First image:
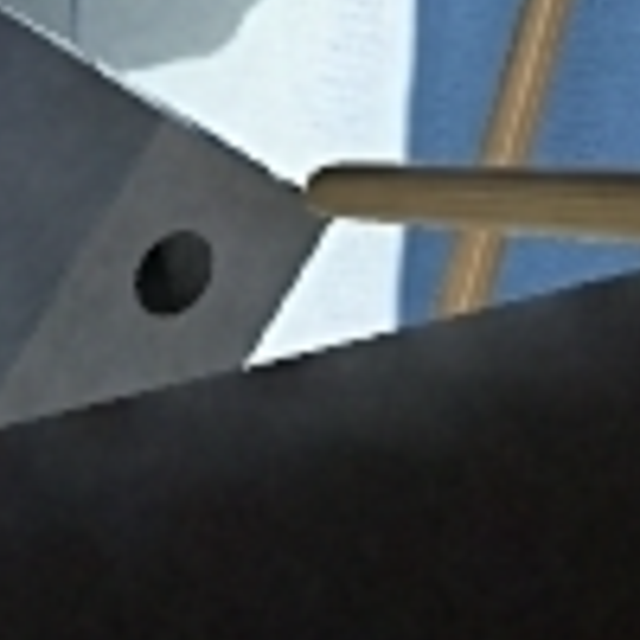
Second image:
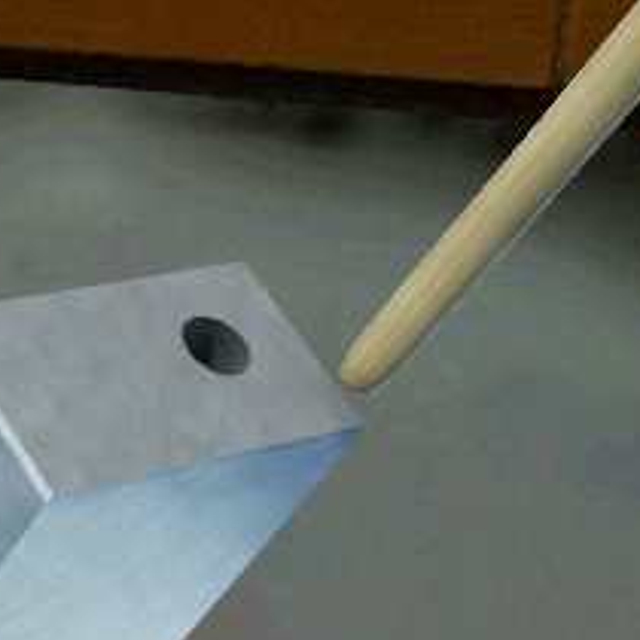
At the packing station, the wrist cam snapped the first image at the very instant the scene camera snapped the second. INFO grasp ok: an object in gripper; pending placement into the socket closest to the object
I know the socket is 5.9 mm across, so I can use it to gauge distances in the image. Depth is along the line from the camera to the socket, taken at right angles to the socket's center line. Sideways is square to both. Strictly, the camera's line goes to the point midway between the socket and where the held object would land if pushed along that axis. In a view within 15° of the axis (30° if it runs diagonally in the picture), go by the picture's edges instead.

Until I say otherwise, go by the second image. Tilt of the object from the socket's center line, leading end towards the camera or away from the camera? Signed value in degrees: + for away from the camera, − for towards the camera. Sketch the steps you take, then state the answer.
If it were straight, the object would be seen about 53° from end-on
It's seen about 70° from end-on
Its rear end leans 70 - 53 = 17° away from the camera, so its leading end points towards the camera
=> -17
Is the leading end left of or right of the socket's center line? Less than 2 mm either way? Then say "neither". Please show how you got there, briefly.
Leading end at (351, 386), socket at (216, 345)
Gap along the axis ≈ 0.5 mm
Pushed straight in, it lands at (347, 391)
Its miss has a component of 130.9 px right
Scale that way ≈ 13.4 px/mm
Offset = 130.9 / 13.4 = 9.8 mm
=> Right
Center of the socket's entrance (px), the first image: (174, 274)
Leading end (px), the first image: (316, 189)
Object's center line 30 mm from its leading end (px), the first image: (595, 204)
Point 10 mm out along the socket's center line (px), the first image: (253, 328)
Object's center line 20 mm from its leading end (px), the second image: (522, 187)
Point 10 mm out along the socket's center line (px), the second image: (282, 259)
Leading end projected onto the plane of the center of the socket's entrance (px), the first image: (312, 186)
